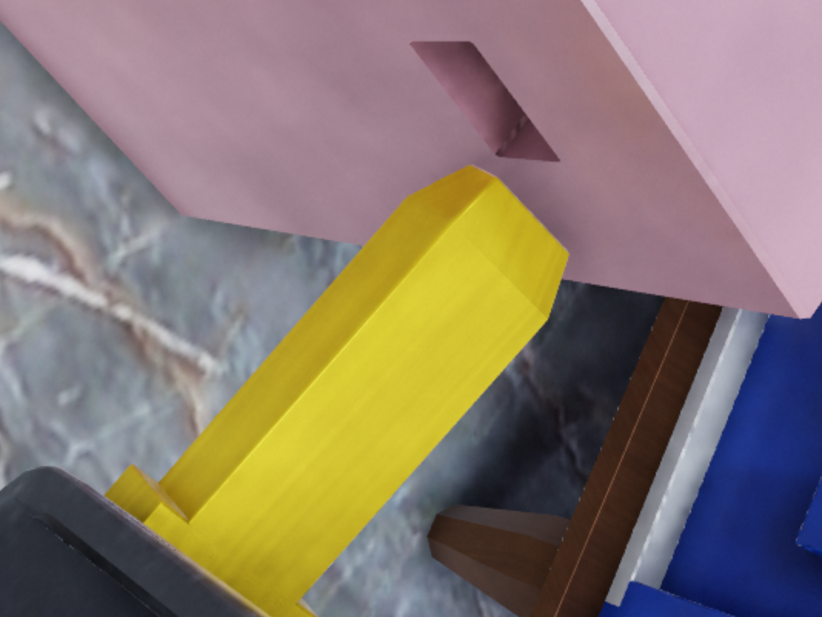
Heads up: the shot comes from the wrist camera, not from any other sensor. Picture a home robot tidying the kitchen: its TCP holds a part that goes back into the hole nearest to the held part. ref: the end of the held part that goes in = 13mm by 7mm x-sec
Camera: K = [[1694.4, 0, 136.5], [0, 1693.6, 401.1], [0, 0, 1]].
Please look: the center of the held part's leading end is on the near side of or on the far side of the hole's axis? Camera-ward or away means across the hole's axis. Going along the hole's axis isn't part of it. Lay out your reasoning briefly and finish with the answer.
Leading end at (521, 208), hole at (484, 101)
Gap along the axis ≈ 6.8 mm
Pushed straight in, it lands at (570, 142)
Its miss has a component of 16.5 px to the near side
Scale that way ≈ 5.78 px/mm
Offset = 16.5 / 5.78 = 2.9 mm
=> near side
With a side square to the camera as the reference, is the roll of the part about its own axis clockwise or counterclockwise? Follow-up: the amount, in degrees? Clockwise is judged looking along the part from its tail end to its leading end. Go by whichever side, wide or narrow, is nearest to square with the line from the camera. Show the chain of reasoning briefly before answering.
Across its leading end, its midline runs from (480, 165) to (560, 249)
Square to the camera, that would run from (466, 162) to (576, 254)
So it's rolled about 36° clockwise
=> clockwise, 36 degrees
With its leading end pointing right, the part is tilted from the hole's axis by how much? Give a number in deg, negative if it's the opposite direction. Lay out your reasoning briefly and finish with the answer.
Leading end at (521, 208)
30 mm back along its center line: (263, 502)
If it were straight, that would be at (293, 518)
The difference has a component of 31.5 px left
At about 13.31 px/mm, that's 31.5 / 13.31 = 2.4 mm
Its tail end leans asin(2.4 / 30) = 5° that way, so its leading end points right
=> 5
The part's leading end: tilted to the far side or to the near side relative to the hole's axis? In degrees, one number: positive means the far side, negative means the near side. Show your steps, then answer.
If it were straight, the part would be seen about 66° from end-on
It's seen about 81° from end-on
Its tail end leans 81 - 66 = 15° to the far side, so its leading end points to the near side
=> -15
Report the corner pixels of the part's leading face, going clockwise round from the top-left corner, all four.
(463, 157), (497, 173), (578, 259), (543, 240)
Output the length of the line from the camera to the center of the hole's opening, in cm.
13.9 cm
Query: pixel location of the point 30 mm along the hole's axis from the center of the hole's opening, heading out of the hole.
(263, 395)
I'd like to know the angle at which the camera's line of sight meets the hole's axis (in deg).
64 degrees
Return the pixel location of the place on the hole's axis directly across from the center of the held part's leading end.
(436, 166)
